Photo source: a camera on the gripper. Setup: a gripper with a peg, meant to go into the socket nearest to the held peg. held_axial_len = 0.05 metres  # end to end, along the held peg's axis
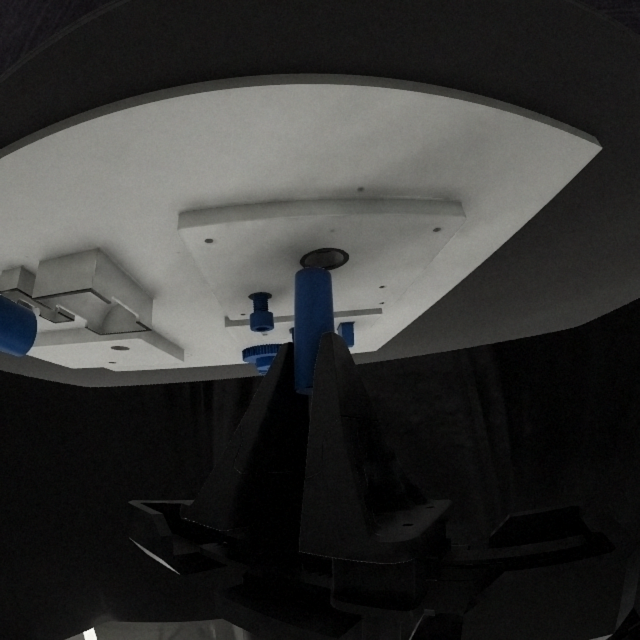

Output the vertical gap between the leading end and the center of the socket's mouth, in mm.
7.1
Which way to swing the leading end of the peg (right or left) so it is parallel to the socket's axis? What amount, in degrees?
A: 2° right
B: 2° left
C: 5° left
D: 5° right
C
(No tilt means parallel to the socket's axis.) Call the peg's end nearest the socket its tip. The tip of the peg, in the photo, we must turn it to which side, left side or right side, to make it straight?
left
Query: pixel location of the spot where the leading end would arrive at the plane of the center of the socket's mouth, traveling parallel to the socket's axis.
(311, 261)
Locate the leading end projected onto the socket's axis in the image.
(326, 274)
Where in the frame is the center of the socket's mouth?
(324, 260)
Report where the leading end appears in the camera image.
(313, 276)
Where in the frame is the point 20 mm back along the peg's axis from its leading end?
(313, 318)
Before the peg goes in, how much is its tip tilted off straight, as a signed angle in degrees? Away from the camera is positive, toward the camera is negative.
+8°
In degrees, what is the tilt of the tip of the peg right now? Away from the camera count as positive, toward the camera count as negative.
+8°
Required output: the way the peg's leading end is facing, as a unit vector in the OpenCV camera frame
[-0.02, -0.92, 0.40]
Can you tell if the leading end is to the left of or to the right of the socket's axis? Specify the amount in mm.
5.8 mm left
